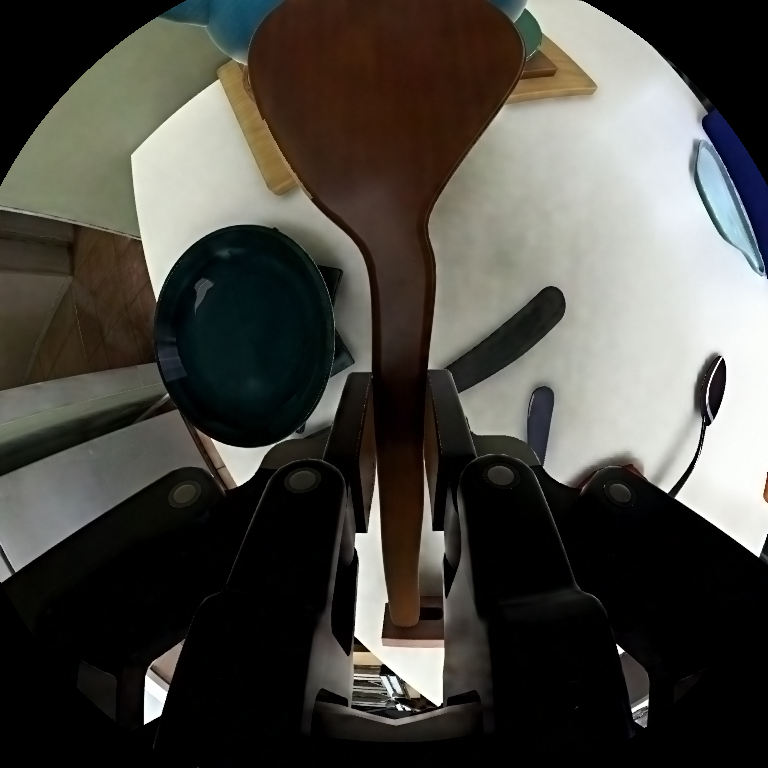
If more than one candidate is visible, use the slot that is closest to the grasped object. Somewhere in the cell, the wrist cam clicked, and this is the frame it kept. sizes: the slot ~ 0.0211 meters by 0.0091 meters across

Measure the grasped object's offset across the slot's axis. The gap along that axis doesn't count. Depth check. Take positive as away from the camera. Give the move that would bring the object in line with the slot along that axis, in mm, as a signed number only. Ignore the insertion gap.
+10
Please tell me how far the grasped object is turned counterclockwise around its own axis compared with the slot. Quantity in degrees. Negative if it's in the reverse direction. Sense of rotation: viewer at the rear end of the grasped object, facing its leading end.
3
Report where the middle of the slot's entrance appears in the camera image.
[425, 613]
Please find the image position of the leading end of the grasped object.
[405, 623]
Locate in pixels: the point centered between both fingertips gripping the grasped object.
[401, 400]
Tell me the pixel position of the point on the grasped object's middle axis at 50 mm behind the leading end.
[405, 597]
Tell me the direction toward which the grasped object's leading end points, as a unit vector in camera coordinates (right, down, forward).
[0.05, 0.90, 0.43]
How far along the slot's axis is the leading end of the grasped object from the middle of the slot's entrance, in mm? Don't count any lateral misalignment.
0 mm
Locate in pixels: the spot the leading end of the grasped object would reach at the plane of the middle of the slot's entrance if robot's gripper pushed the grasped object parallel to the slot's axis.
[405, 623]
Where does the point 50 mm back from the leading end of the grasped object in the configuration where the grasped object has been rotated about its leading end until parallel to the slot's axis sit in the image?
[406, 597]
